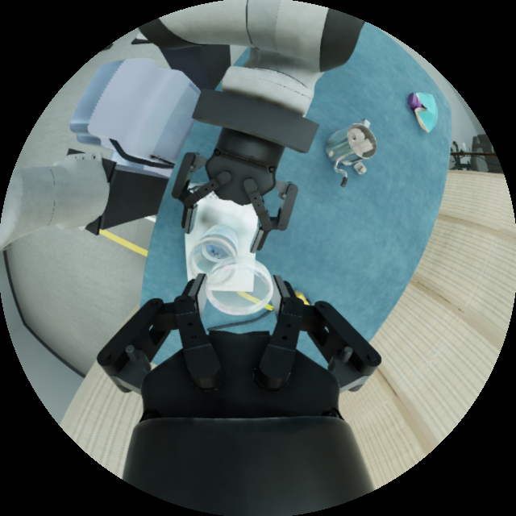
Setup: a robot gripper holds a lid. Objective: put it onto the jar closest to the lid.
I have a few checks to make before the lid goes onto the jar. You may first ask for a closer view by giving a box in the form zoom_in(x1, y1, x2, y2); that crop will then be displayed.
zoom_in(150, 170, 310, 330)
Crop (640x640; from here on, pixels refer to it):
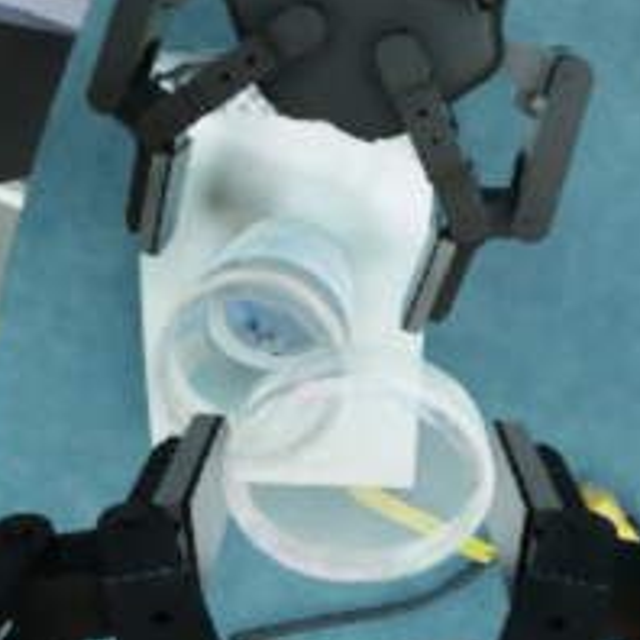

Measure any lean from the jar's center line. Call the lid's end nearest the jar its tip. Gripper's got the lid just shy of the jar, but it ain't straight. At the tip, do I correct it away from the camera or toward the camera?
Away

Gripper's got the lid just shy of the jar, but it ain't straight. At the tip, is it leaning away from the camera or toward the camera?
Toward

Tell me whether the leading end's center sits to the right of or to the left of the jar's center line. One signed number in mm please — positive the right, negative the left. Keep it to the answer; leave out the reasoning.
30
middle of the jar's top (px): (244, 387)
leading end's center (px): (357, 459)
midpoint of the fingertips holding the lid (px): (357, 463)
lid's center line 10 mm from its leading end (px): (357, 489)
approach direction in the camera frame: [-0.09, -0.33, 0.94]
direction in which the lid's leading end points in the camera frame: [-0.07, -0.49, 0.87]
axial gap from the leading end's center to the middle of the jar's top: 38 mm
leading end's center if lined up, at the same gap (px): (218, 453)
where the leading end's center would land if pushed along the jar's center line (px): (359, 392)
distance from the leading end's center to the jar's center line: 30 mm
